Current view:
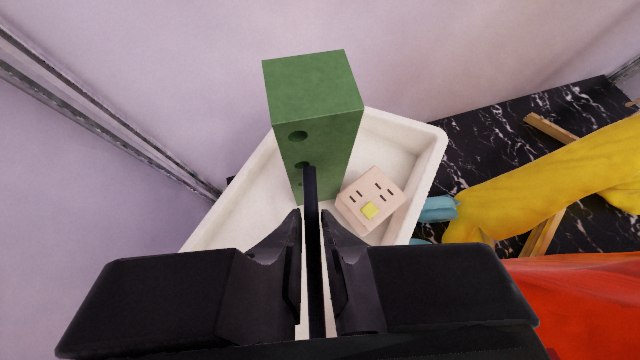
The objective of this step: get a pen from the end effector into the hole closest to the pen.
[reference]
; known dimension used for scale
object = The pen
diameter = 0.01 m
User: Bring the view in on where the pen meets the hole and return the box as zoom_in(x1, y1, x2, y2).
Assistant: zoom_in(270, 130, 370, 230)
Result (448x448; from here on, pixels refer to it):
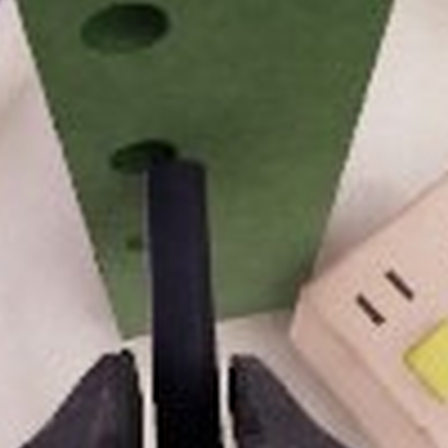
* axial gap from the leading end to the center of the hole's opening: 4.3 mm
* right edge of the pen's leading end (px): (206, 167)
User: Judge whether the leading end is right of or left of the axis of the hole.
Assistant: right
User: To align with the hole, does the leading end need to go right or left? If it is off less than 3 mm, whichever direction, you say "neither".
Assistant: left
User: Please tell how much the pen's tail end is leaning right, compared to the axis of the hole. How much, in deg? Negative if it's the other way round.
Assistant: -9
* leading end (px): (175, 169)
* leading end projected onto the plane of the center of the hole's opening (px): (169, 146)
